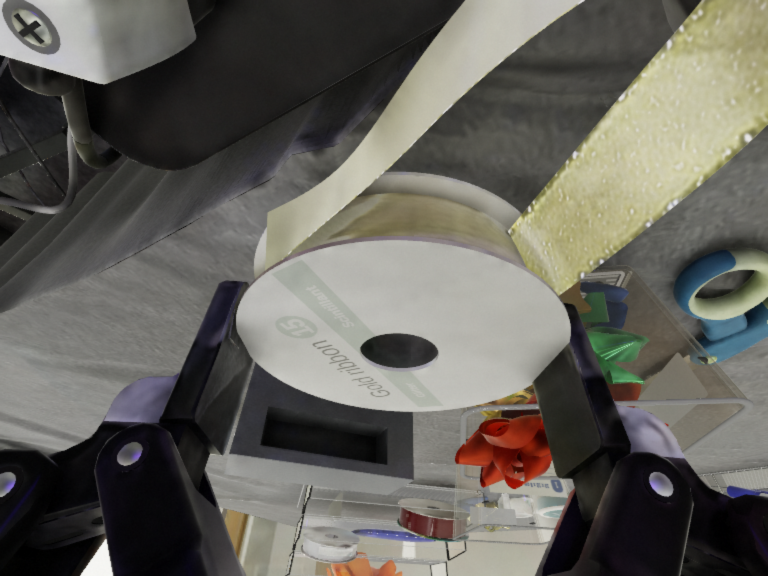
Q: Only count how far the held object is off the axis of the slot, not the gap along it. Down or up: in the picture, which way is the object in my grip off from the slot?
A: down
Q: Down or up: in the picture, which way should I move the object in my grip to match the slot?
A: up
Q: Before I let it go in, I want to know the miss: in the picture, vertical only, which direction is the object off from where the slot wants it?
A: Down
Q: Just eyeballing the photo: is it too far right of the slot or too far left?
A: It's too far left.
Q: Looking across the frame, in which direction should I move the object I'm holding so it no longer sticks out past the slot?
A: To the right.
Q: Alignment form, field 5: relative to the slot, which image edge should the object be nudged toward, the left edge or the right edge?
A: Right edge
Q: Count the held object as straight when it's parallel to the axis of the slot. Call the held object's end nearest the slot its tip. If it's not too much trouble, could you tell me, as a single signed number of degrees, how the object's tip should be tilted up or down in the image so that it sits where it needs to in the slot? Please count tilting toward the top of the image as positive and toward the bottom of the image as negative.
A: -1.8°
